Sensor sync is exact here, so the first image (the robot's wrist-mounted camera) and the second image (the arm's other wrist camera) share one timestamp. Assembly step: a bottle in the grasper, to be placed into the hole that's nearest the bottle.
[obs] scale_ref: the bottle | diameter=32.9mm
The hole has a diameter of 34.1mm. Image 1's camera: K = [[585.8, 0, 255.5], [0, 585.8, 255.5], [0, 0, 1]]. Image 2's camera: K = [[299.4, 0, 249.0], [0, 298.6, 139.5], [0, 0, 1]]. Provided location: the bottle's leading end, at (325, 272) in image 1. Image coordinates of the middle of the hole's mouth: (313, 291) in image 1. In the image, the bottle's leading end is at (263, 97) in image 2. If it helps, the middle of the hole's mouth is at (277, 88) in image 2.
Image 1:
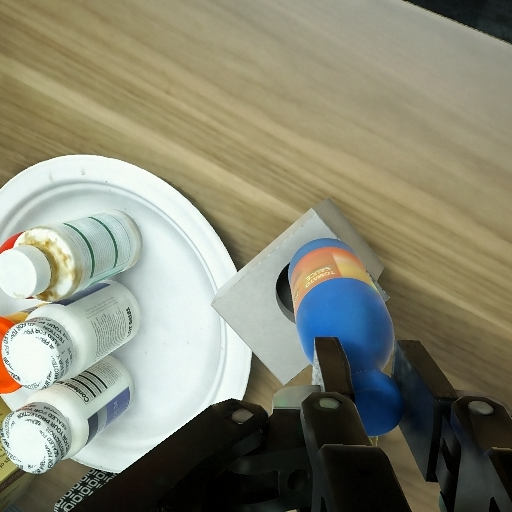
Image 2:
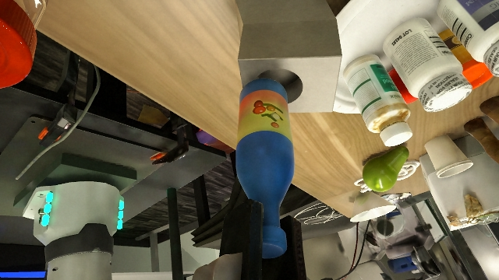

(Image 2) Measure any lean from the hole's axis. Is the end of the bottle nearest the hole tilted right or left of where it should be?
left
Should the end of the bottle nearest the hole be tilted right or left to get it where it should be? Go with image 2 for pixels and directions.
right
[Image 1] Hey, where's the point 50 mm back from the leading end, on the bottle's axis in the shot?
(341, 319)
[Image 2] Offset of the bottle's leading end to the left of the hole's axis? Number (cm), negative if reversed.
+0.95
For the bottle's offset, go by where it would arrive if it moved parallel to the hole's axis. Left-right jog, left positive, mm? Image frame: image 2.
-9.5 mm
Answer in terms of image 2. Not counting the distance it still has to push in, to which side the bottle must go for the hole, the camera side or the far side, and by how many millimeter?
To the camera side, 4.8 mm.
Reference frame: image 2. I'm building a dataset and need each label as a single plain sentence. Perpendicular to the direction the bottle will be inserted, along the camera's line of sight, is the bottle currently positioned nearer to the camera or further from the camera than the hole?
It is positioned further from the camera.
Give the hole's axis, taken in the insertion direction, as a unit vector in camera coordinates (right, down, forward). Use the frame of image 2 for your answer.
[0.08, -0.81, 0.59]
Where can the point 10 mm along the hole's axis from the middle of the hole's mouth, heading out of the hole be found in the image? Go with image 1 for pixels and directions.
(314, 296)
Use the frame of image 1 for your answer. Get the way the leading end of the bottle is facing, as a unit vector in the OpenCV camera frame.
[-0.01, -0.31, 0.95]
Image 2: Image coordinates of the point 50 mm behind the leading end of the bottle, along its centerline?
(264, 150)
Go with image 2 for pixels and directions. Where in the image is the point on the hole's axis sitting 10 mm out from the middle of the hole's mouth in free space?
(277, 98)
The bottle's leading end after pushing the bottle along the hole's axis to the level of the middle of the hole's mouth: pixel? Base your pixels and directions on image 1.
(324, 270)
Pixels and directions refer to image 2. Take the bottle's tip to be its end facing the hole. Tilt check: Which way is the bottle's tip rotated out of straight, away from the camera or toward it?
The tip is rotated 9° away from the camera.
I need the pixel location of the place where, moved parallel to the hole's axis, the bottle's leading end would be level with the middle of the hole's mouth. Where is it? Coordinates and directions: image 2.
(263, 92)
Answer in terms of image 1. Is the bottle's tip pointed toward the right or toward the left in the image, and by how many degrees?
Toward the left, 2°
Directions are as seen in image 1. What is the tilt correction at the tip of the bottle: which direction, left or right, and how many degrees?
Right, 2°
